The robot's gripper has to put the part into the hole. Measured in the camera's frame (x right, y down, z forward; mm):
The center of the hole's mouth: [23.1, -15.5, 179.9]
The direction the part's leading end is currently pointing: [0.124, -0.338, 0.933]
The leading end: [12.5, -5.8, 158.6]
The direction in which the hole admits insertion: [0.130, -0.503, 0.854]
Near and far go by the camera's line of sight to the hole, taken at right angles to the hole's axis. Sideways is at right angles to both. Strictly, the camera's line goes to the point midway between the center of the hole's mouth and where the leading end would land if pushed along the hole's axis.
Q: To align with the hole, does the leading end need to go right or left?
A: Right

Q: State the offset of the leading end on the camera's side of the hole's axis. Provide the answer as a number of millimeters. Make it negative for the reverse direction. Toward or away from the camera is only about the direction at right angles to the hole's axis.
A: 2

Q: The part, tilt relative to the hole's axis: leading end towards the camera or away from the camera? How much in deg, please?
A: Away, 10.5°
